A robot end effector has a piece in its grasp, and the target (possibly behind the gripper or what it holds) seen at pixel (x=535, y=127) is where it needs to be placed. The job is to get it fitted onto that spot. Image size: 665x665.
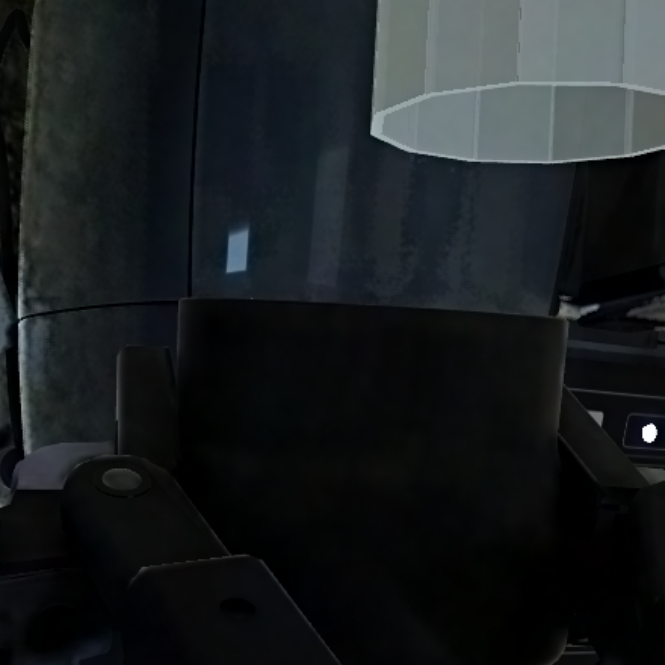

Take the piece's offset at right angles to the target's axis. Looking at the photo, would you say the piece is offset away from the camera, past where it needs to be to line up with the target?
No
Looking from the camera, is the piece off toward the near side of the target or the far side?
Near side
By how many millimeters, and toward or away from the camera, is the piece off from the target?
6.9 mm toward the camera.
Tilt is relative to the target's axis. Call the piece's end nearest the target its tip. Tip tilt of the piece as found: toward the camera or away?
As found, the tip is tilted 5° toward the camera.
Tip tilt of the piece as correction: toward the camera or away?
As correction, the tip should be tilted 5° away from the camera.
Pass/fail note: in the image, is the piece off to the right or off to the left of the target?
Off to the left
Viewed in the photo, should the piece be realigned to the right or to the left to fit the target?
Right
